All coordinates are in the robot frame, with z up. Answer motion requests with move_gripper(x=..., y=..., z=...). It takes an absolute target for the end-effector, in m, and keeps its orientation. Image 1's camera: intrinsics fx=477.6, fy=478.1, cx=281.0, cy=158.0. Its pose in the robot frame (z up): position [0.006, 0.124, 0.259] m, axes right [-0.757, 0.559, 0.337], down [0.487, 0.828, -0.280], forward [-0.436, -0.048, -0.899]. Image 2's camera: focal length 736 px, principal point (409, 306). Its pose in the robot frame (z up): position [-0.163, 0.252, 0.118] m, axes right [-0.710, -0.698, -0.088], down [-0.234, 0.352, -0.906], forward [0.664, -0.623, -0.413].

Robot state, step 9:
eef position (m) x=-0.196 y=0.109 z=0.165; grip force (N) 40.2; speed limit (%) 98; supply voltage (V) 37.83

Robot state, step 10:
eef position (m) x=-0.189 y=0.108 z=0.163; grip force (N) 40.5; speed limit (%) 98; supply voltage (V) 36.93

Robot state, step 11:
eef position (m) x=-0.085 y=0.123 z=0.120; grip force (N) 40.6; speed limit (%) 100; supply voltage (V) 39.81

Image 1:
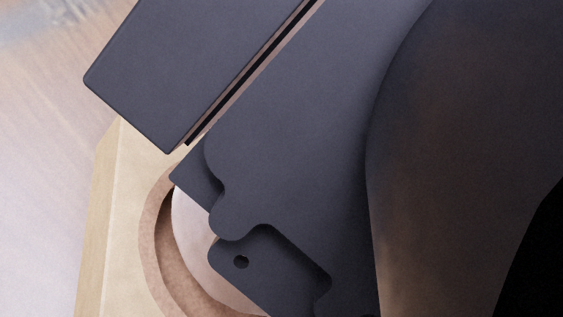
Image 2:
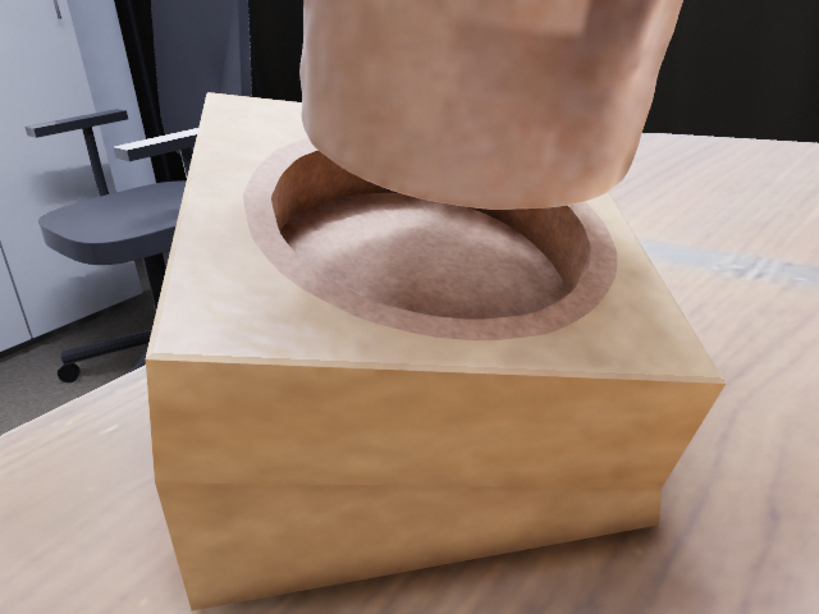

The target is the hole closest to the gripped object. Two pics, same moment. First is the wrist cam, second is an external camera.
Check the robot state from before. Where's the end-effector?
x=-0.085 y=0.123 z=0.120
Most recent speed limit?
100%
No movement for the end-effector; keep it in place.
move_gripper(x=-0.085, y=0.123, z=0.120)
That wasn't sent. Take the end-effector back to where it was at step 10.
move_gripper(x=-0.189, y=0.108, z=0.163)
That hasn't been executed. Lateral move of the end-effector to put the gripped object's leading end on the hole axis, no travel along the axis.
move_gripper(x=-0.085, y=0.128, z=0.120)
